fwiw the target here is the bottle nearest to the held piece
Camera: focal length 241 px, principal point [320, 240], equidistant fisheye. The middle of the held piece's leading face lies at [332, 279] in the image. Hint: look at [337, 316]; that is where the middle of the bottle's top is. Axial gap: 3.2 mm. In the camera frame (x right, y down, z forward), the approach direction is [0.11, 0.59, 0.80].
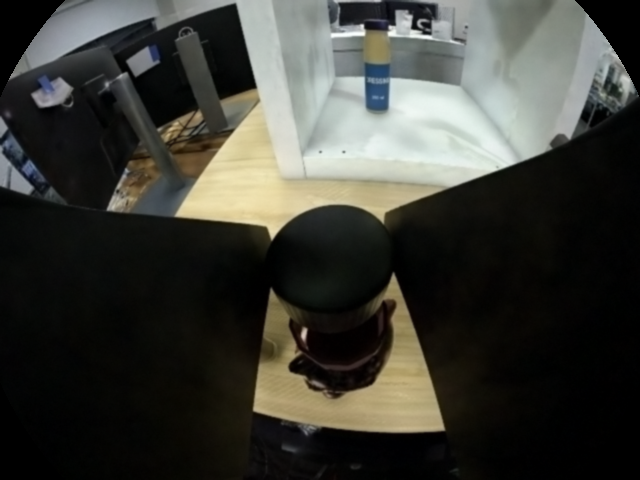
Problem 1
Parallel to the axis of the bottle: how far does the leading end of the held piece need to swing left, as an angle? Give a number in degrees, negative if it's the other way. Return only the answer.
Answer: 0
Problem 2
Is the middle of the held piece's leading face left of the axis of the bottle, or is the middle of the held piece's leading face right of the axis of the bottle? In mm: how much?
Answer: Left, 0.2 mm
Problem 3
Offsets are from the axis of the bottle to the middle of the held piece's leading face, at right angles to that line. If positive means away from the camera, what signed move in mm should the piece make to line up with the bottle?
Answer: -12.7 mm
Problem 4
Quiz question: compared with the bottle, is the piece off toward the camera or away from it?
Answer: Away from it
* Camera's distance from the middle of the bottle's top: 8.2 cm
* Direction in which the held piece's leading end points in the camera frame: [0.10, 0.57, 0.81]
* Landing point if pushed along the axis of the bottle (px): [332, 283]
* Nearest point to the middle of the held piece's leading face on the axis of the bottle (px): [337, 313]
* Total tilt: 1°
